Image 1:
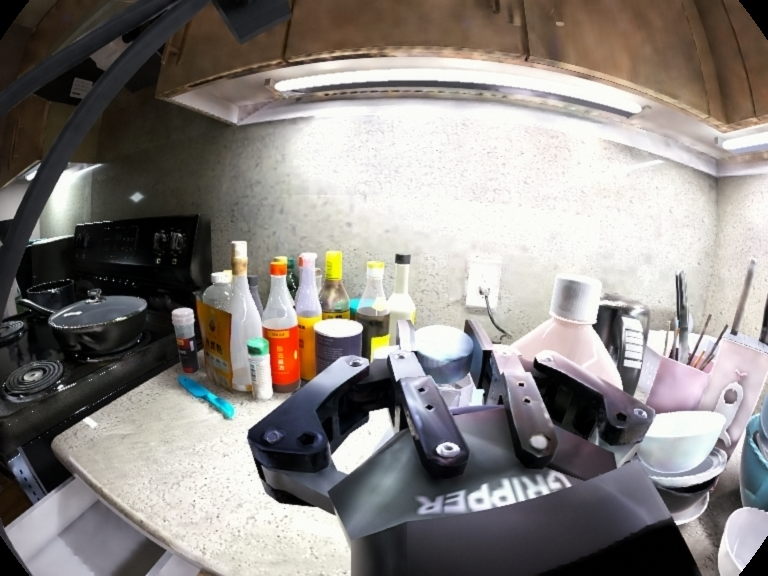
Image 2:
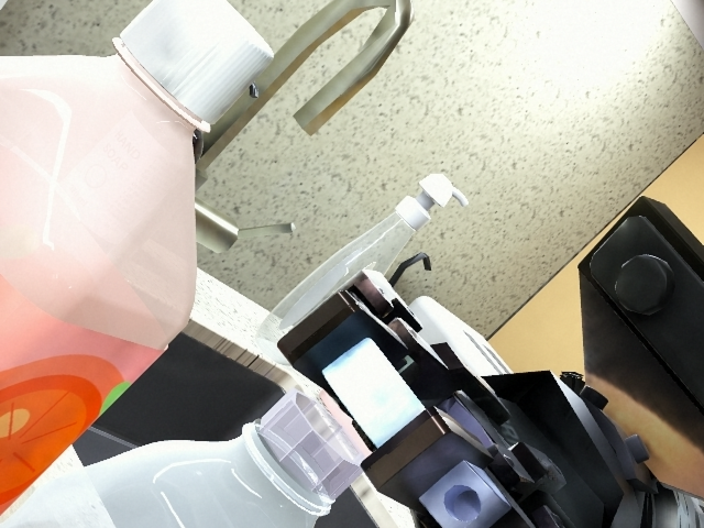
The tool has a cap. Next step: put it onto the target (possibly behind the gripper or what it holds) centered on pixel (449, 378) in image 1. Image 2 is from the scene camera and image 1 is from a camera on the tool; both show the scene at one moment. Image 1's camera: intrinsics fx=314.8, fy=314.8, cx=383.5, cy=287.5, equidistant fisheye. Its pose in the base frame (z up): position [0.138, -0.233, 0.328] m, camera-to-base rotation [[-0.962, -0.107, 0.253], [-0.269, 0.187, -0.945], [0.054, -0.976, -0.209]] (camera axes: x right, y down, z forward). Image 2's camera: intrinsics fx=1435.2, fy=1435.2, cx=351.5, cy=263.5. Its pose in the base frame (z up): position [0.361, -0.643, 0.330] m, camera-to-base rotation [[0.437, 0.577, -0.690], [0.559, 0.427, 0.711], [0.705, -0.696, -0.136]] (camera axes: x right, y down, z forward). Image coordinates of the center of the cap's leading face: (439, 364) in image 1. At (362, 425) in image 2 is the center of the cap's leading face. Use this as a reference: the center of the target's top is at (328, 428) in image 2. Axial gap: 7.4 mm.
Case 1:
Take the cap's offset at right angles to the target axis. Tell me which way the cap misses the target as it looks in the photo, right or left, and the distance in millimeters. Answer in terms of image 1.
Left, 6.4 millimeters
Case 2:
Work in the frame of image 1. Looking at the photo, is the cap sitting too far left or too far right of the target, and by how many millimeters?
Too far left, 6.4 mm
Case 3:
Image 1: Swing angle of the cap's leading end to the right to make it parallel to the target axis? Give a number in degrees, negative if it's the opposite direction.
0.9
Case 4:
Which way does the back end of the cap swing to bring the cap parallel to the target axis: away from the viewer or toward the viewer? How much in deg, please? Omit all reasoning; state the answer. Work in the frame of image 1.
Away, 11.5°
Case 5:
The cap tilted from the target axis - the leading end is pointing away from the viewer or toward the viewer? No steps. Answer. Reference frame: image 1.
Away
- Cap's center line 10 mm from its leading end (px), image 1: (441, 348)
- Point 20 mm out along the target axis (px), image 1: (454, 342)
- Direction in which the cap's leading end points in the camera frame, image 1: [-0.02, 0.92, 0.40]
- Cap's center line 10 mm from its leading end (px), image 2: (395, 399)
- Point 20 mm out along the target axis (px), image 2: (386, 371)
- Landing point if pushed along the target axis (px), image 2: (340, 445)
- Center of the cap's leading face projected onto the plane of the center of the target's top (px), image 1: (437, 376)
